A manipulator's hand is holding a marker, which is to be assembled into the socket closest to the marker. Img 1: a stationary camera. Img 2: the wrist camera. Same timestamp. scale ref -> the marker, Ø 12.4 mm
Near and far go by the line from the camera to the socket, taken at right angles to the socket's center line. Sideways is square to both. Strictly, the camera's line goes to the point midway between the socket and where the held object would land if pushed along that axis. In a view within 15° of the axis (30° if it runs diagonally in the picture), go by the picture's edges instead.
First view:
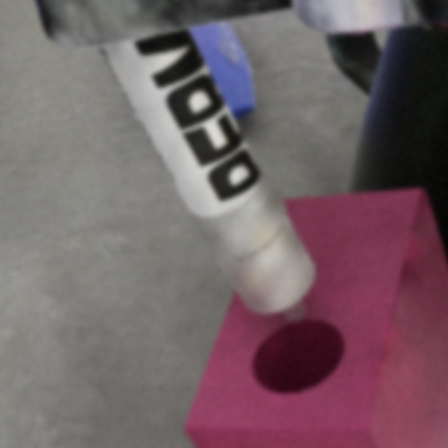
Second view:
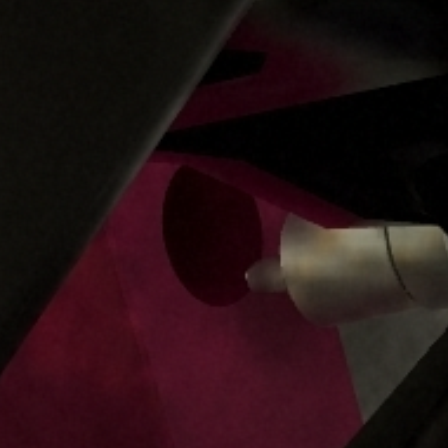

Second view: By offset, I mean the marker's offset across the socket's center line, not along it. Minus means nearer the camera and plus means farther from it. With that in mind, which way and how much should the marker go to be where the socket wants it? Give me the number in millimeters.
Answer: -1 mm
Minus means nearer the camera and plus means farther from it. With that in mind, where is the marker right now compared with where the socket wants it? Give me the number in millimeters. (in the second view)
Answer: +1 mm
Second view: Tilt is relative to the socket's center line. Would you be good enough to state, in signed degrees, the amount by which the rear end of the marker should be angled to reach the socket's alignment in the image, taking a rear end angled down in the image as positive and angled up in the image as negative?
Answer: +4°
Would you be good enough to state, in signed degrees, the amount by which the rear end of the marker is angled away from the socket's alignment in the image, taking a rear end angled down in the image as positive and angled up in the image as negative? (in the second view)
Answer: -4°
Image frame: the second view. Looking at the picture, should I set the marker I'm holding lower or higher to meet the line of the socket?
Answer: higher
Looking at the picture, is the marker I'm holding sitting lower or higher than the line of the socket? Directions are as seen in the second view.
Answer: lower
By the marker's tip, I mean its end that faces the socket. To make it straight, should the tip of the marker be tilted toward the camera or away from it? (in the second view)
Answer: The tip should be tilted 4° away from the camera.
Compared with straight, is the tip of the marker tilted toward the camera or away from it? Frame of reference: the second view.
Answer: The tip is tilted 4° toward the camera.
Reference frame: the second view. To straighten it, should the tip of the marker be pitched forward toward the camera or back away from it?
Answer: The tip should be pitched back away from the camera.
